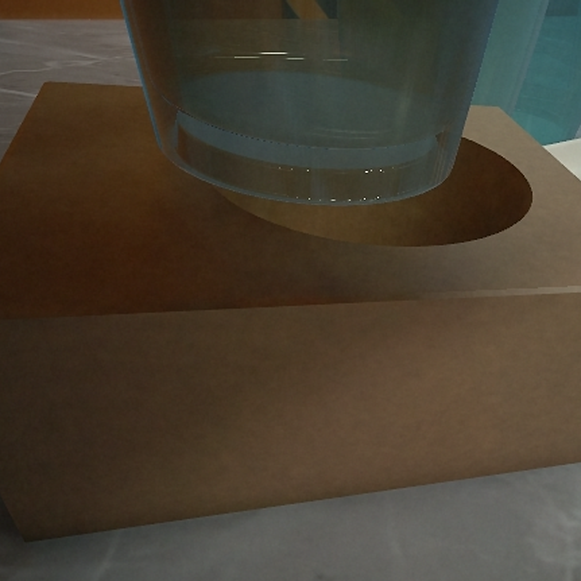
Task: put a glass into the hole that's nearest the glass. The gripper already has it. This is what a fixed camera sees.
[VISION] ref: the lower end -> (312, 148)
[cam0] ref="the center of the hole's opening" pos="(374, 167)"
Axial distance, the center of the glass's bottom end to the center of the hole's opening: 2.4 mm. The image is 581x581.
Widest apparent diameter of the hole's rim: 332 px
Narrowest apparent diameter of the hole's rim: 128 px
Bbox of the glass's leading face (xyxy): [157, 104, 451, 209]
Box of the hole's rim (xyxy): [202, 113, 532, 246]
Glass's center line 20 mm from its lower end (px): (314, 40)
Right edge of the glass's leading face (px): (451, 164)
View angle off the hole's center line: 68.9°
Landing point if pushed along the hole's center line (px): (311, 160)
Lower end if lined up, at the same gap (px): (374, 155)
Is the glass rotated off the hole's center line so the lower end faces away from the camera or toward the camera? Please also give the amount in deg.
Toward, 1.3°
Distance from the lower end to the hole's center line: 13 mm
